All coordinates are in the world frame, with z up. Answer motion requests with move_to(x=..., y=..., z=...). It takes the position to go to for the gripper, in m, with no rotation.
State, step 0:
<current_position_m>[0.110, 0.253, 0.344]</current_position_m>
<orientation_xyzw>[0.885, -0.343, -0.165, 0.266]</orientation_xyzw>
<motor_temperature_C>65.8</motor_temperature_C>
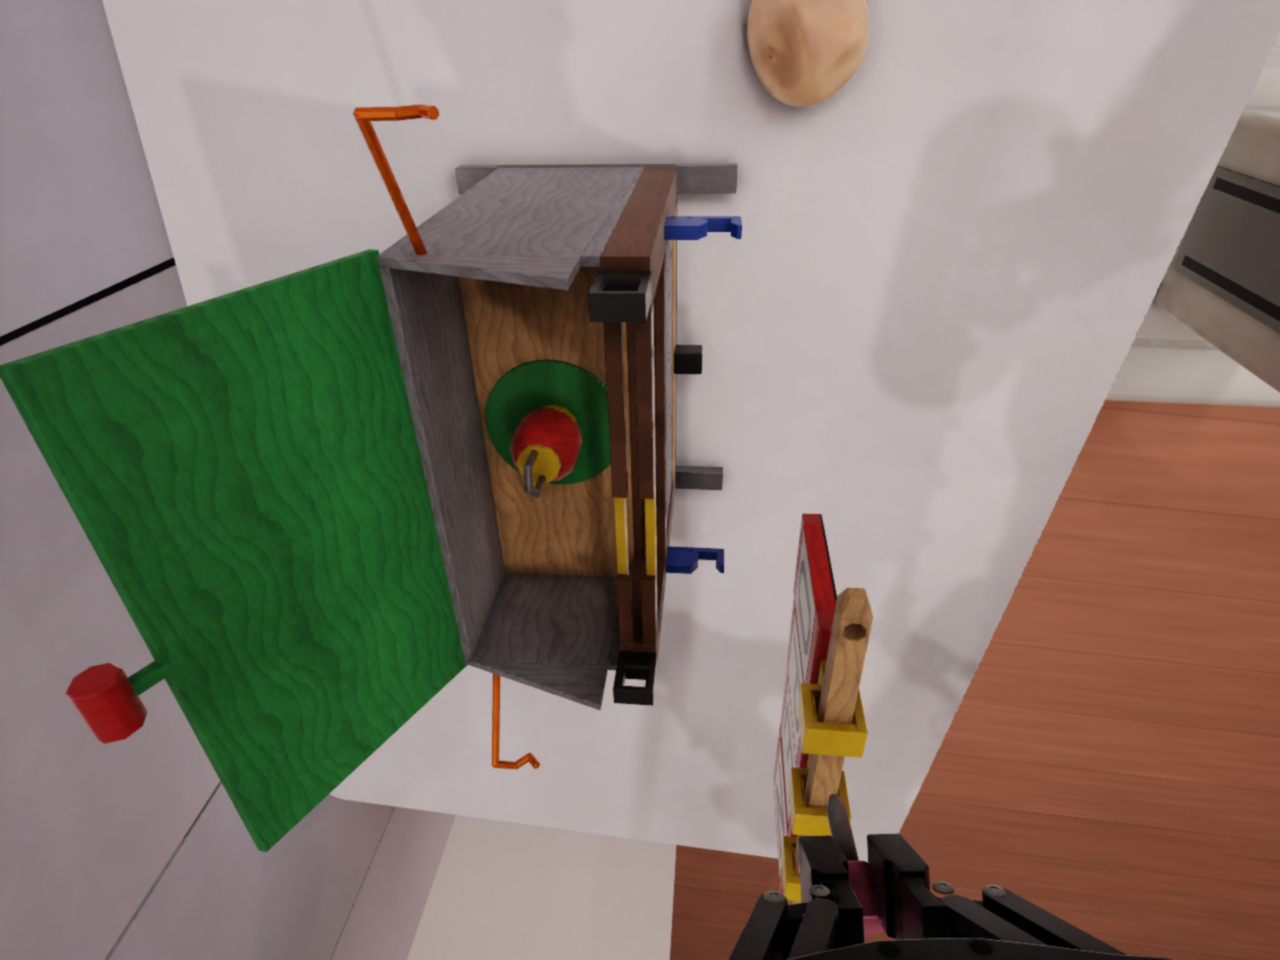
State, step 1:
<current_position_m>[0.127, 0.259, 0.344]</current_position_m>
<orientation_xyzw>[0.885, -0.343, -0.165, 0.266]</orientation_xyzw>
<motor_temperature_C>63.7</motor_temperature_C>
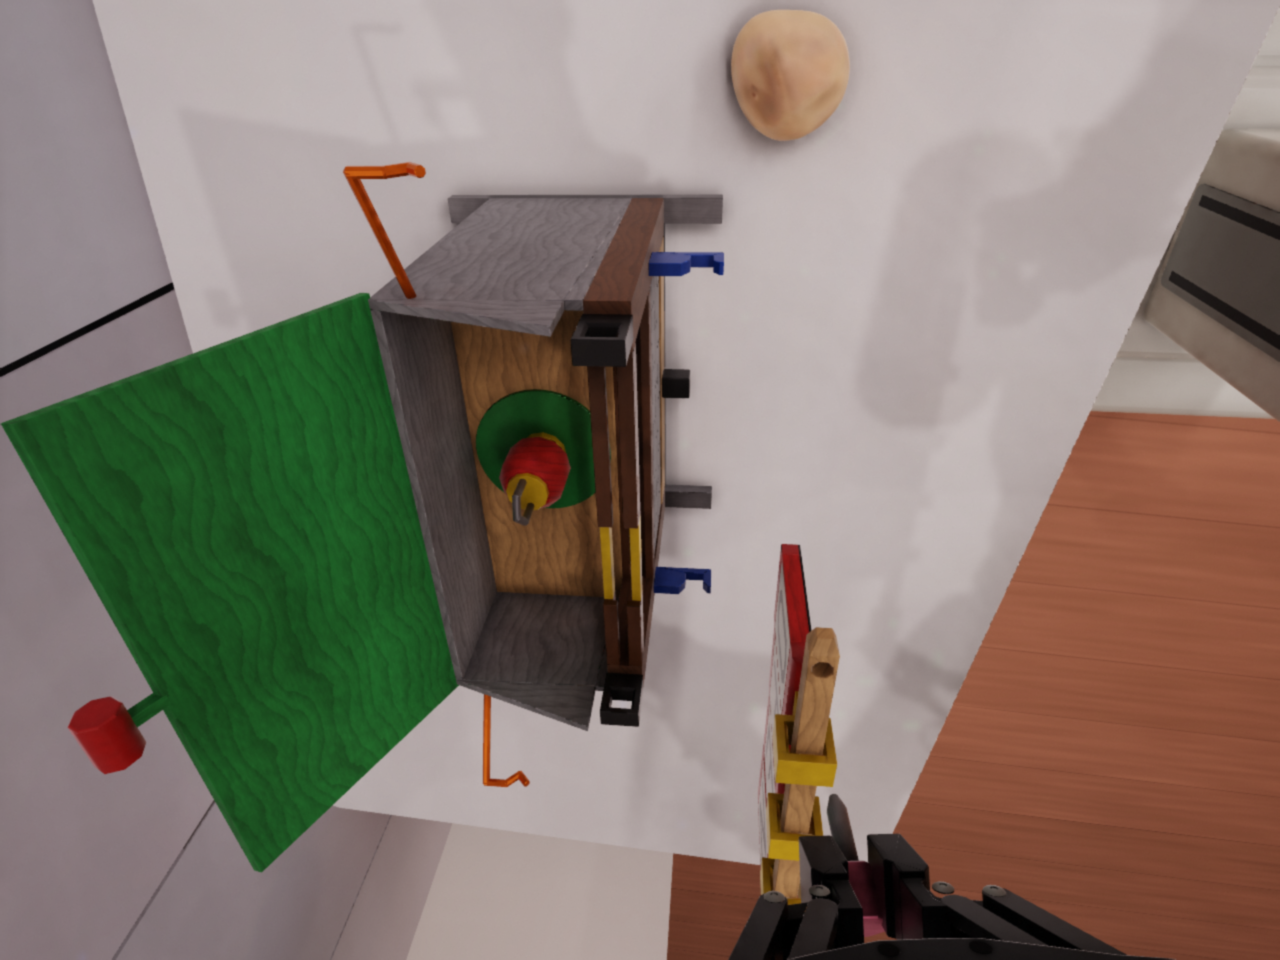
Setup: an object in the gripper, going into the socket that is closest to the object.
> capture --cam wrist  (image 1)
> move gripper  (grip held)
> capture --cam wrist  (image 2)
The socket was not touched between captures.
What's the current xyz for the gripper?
[0.127, 0.259, 0.344]

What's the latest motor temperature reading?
63.7 C
